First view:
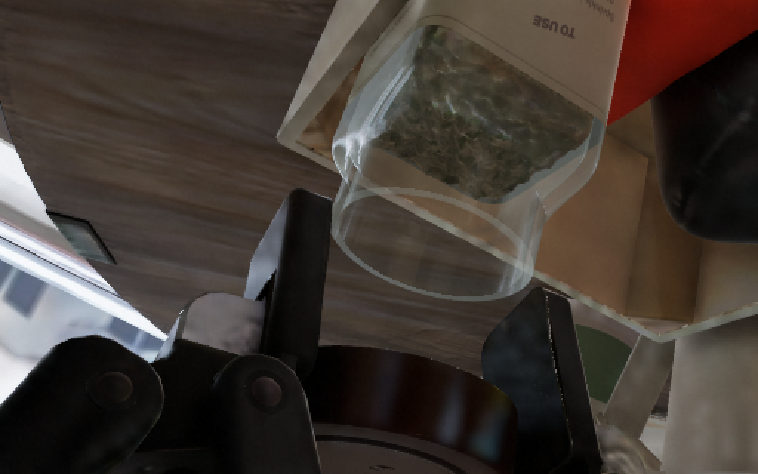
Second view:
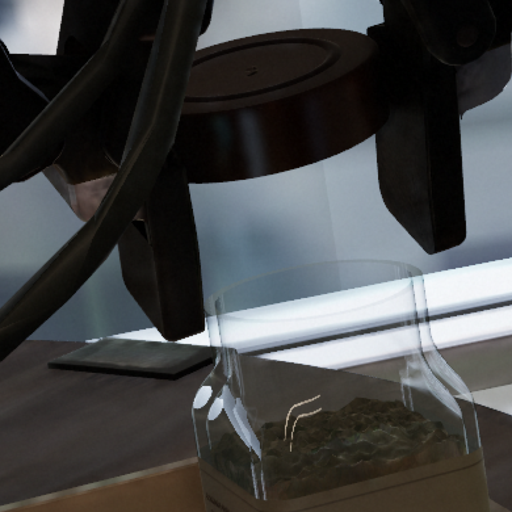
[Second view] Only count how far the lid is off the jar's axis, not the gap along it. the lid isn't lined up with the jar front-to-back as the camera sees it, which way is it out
back, away from the camera
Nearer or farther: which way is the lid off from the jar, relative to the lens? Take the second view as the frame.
Farther
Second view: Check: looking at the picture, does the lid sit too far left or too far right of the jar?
Too far left
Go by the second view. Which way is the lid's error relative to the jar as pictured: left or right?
Left
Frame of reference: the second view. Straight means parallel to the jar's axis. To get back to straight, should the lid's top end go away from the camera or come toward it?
Away
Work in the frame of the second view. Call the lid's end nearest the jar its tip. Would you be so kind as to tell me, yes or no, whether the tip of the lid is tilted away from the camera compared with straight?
Yes
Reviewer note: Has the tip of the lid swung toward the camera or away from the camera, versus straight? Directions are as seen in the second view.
The tip has swung 5.4° away from the camera.
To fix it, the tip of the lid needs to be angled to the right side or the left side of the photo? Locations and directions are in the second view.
It needs to be angled to the left side.
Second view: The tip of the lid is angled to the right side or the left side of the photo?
It is angled to the right side.
